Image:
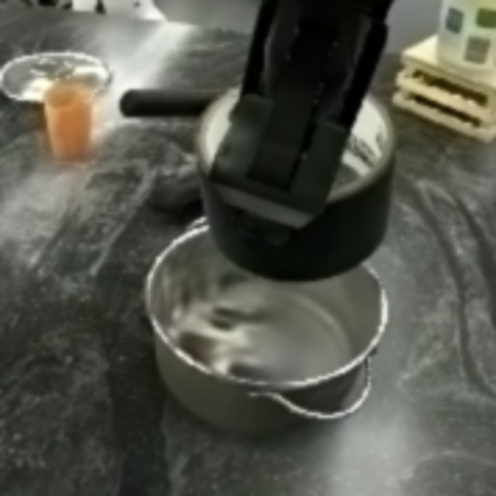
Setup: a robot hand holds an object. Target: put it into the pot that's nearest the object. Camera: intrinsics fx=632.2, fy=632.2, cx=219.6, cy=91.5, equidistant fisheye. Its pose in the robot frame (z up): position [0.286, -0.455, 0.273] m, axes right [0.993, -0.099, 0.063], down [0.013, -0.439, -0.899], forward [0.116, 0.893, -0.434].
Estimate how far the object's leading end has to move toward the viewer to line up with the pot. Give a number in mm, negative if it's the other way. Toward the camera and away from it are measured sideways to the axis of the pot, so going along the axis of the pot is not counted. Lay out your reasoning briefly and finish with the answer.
Lower end at (298, 208), pot at (268, 291)
Gap along the axis ≈ 45.5 mm
Pushed straight in, it lands at (286, 278)
Its miss has a component of 15.0 px away from the viewer
Scale that way ≈ 1.32 px/mm
Offset = 15.0 / 1.32 = 11.4 mm
=> +11.4

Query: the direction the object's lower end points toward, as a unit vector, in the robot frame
[0.17, 0.17, -0.97]

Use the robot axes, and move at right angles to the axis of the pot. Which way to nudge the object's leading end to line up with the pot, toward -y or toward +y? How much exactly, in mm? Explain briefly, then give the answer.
Move to the right ≈ -8.2 mm, along [0.96, -0.28, 0.00]
Move away from the viewer ≈ -11.4 mm, along [0.28, 0.96, 0.00]
y: -8.2 × -0.28 + -11.4 × 0.96 = -8.6 mm
=> -y, 8.6 mm

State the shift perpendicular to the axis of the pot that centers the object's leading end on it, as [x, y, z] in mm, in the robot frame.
[-11.0, -8.7, 0.0]

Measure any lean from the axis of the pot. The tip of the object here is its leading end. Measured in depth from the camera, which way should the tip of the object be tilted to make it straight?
Toward the camera

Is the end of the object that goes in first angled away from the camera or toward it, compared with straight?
away

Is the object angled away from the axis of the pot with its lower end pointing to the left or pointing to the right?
Right

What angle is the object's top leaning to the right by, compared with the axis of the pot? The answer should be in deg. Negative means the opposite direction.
-7

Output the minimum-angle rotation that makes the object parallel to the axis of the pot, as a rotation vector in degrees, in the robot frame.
[-10, 10, 0]
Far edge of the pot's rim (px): (280, 222)
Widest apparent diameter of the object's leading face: 184 px
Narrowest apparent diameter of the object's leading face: 135 px
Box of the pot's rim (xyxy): [151, 221, 382, 380]
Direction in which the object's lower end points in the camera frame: [0.09, 0.80, 0.59]
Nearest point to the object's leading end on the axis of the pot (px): (278, 219)
